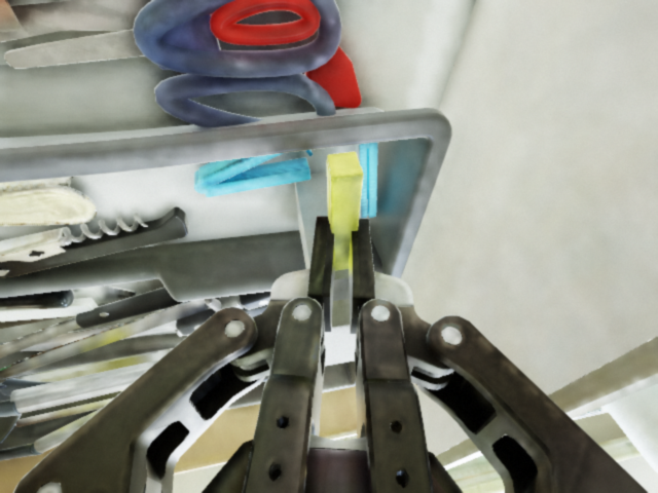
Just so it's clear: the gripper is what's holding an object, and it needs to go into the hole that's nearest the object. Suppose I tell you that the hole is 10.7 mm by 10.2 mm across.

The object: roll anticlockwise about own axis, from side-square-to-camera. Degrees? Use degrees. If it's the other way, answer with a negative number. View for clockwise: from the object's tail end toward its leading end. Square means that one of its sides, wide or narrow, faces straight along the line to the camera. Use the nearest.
+12

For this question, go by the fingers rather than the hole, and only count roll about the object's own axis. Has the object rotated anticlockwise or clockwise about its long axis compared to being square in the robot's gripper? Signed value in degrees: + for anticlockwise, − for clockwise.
+12

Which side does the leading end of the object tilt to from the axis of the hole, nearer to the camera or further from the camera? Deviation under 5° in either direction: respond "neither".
further

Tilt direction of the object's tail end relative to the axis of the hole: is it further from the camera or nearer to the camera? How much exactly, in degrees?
6° nearer

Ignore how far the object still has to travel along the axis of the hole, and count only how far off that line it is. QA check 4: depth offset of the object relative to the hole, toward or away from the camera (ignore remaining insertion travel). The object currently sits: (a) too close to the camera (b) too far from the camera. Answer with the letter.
b

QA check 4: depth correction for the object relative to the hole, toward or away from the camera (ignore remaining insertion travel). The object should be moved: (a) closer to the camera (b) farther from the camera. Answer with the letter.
a

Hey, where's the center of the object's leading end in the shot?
(341, 261)

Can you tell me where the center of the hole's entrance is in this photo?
(339, 289)

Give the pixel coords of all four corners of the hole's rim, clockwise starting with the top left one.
(325, 281), (347, 277), (353, 298), (330, 301)

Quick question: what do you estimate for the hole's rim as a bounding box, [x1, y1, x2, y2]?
[325, 277, 353, 301]

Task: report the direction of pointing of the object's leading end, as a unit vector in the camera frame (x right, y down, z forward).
[0.01, 0.54, 0.84]

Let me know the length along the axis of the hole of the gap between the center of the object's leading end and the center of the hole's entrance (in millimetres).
11.8

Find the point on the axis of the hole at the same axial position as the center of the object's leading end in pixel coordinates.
(339, 274)

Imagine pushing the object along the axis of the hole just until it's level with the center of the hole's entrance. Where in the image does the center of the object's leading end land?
(340, 276)
